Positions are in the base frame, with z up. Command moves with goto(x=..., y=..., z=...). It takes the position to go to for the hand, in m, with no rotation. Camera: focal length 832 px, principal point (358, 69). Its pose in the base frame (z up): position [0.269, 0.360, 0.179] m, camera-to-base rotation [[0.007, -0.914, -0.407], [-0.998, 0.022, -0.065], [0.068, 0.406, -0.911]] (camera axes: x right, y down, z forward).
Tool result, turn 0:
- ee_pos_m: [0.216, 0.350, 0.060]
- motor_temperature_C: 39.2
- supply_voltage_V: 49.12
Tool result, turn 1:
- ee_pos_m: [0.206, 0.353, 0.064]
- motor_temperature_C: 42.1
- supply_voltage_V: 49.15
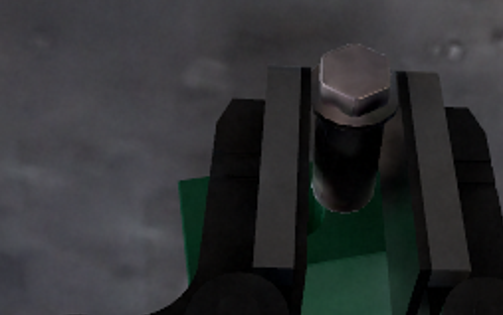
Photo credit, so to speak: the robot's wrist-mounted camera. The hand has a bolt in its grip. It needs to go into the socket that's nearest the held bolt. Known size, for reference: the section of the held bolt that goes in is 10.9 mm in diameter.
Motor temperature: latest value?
42.1 C
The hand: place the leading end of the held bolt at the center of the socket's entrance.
goto(x=0.196, y=0.362, z=0.055)
